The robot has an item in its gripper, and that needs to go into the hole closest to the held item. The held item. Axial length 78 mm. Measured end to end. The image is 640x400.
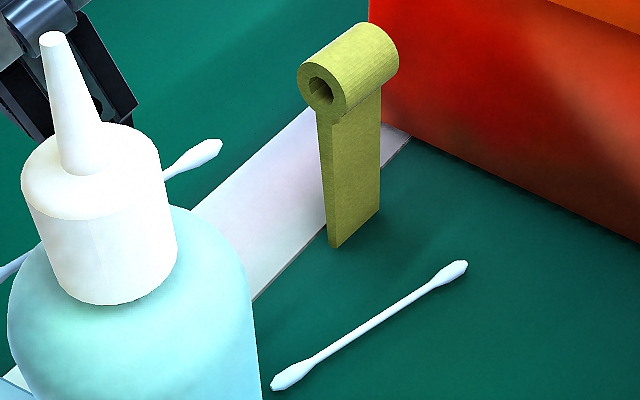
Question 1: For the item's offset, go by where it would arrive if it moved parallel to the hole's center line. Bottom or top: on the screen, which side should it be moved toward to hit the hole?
bottom
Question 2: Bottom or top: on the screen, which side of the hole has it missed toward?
top
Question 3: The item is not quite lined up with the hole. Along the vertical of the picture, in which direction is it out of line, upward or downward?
Upward
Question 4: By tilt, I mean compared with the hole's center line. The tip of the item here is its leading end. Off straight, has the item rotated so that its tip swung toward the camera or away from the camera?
Toward the camera
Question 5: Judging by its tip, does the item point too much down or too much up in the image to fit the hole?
down
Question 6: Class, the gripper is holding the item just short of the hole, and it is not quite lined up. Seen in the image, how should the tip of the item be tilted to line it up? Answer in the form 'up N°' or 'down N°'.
up 5°
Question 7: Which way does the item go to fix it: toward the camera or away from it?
Toward the camera, 4 mm.
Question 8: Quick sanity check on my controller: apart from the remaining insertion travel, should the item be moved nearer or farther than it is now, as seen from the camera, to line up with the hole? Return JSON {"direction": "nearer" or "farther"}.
{"direction": "nearer"}
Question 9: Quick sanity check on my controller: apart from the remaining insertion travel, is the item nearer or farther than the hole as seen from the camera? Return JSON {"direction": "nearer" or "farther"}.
{"direction": "farther"}
